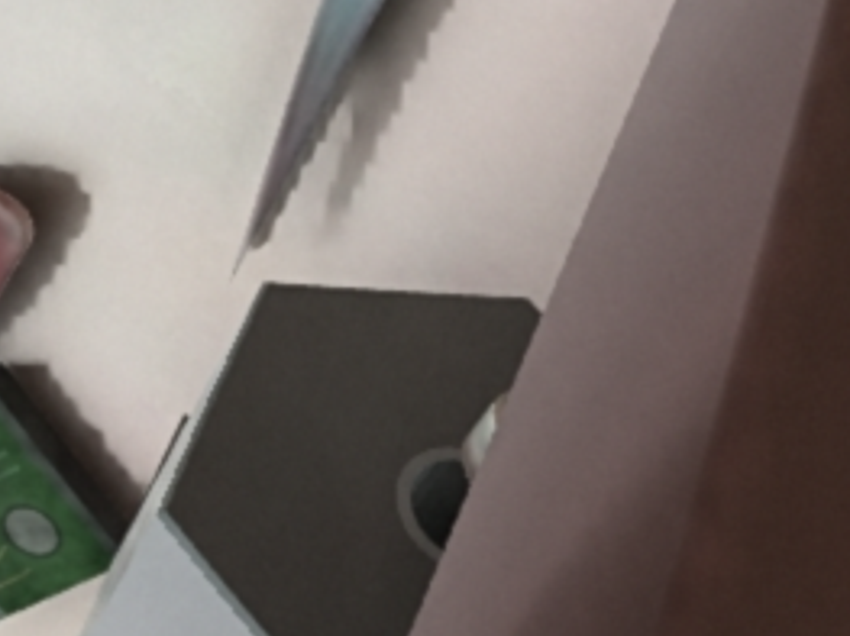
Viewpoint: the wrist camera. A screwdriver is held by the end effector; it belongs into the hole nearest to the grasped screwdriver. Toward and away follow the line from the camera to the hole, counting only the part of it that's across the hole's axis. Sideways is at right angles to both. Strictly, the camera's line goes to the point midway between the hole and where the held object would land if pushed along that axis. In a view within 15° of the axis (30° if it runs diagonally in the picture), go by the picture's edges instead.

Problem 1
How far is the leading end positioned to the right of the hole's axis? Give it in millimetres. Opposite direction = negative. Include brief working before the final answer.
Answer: Leading end at (499, 476), hole at (465, 510)
Gap along the axis ≈ 4.7 mm
Pushed straight in, it lands at (470, 511)
Its miss has a component of 4.5 px to the right
Scale that way ≈ 15.35 px/mm
Offset = 4.5 / 15.35 = 0.3 mm
Answer: 0.3
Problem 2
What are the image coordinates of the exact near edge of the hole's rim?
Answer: (435, 546)
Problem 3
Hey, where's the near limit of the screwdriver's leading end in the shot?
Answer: (478, 502)
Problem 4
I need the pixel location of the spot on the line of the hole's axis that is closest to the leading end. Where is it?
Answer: (494, 475)
